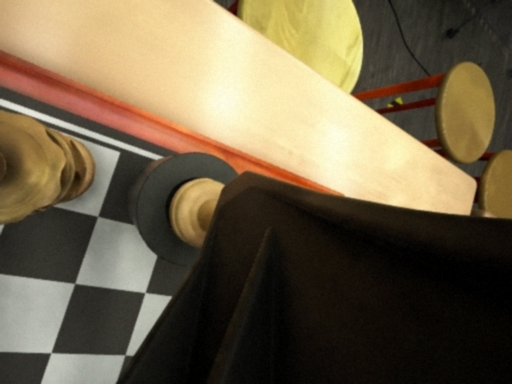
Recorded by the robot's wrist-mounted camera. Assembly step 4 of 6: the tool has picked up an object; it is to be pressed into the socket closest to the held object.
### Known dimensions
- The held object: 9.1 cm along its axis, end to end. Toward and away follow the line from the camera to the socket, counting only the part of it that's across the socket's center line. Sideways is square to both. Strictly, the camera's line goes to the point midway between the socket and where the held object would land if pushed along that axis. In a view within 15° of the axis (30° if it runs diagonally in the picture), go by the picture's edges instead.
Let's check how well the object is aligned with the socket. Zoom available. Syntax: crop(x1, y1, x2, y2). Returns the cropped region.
crop(130, 130, 260, 260)
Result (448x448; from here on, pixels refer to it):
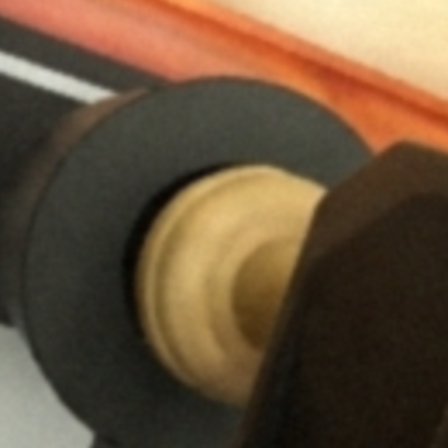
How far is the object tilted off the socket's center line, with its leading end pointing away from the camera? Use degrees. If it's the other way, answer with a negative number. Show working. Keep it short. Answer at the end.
If it were straight, the object would be seen about 19° from end-on
It's seen about 24° from end-on
Its rear end leans 24 - 19 = 5° further from the camera, so its leading end points nearer to the camera
Final answer: -5
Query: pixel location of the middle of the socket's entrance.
(234, 275)
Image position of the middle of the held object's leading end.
(247, 282)
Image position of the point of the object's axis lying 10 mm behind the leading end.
(279, 294)
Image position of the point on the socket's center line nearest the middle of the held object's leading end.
(259, 285)
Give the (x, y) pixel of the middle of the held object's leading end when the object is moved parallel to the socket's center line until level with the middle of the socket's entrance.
(223, 272)
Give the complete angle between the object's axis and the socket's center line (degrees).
5
